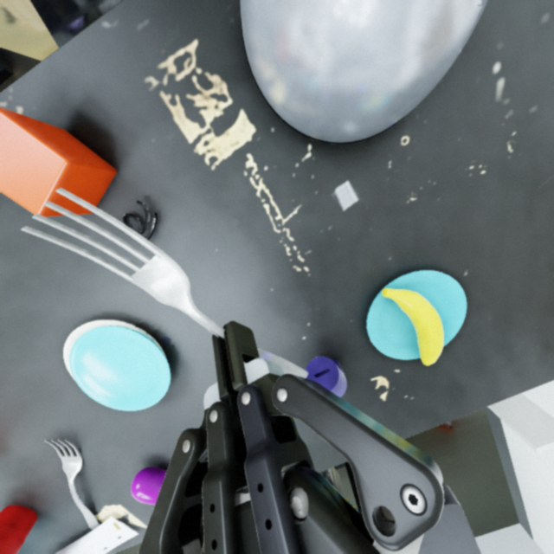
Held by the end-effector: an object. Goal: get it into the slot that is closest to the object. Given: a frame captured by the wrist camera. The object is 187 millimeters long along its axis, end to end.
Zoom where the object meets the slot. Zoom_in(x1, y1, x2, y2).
zoom_in(240, 330, 340, 430)
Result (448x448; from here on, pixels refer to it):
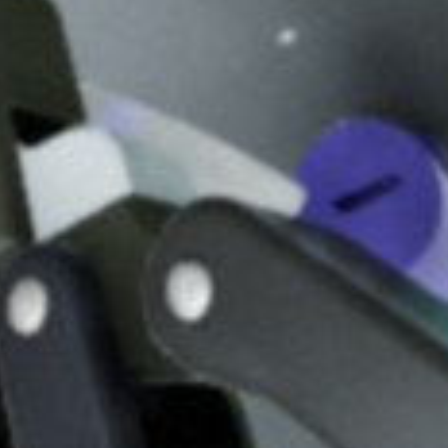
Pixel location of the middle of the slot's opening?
(363, 196)
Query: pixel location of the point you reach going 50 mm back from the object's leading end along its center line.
(123, 120)
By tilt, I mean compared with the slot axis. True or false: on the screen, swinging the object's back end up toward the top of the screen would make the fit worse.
True
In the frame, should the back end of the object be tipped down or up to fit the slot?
down
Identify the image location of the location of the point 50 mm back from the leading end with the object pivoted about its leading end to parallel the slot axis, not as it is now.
(171, 139)
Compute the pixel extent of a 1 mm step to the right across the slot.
4.8
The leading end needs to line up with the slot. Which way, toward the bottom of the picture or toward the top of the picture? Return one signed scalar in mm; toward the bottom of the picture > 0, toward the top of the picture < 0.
-7.2
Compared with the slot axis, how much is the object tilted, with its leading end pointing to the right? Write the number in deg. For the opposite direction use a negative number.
10
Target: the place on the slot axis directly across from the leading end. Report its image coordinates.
(334, 170)
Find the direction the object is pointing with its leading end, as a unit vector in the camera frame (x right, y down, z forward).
[0.57, 0.57, 0.59]
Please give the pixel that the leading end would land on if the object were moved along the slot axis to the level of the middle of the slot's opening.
(314, 240)
